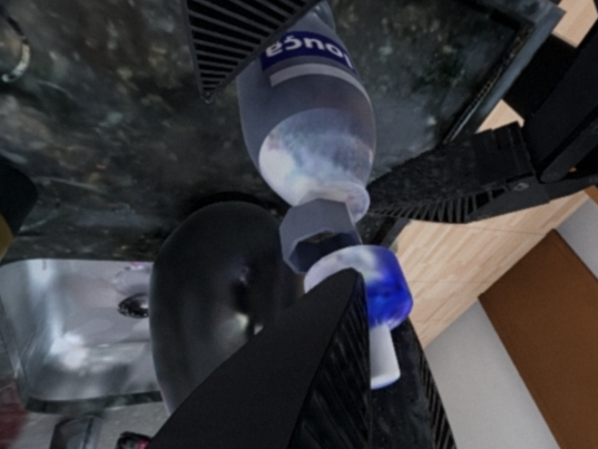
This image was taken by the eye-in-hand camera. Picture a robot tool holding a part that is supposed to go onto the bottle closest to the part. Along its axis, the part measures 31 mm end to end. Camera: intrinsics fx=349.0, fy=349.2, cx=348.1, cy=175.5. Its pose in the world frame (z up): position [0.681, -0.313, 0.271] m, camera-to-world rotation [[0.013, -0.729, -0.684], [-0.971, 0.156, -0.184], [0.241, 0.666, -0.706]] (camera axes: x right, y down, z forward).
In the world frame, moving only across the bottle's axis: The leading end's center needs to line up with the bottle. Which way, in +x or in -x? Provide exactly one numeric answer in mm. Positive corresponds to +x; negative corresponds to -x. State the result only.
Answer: +6.1
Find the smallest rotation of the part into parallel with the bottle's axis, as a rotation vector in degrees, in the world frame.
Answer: [1, 0, 0]
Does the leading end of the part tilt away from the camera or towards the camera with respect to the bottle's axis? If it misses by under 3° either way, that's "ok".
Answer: ok
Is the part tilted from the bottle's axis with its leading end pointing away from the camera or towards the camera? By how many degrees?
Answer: 0°
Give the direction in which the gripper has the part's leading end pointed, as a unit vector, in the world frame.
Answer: [-0.01, -0.01, -1.00]
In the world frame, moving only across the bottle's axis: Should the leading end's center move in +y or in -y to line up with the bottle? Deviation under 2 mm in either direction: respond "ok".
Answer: +y
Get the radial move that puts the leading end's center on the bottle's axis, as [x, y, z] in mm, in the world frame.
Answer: [6.1, 7.4, 0.0]
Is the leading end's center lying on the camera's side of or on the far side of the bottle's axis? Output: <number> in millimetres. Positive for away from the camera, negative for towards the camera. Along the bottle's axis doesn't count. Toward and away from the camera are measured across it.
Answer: +7.1
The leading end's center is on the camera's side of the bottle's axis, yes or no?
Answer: no
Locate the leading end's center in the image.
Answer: [351, 273]
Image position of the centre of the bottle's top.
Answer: [324, 253]
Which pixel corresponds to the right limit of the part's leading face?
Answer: [397, 261]
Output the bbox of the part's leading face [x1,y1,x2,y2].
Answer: [303, 243, 397, 299]
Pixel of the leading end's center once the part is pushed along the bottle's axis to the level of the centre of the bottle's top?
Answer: [347, 259]
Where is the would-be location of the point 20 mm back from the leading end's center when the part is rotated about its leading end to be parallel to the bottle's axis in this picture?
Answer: [369, 338]
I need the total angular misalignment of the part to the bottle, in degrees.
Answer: 1
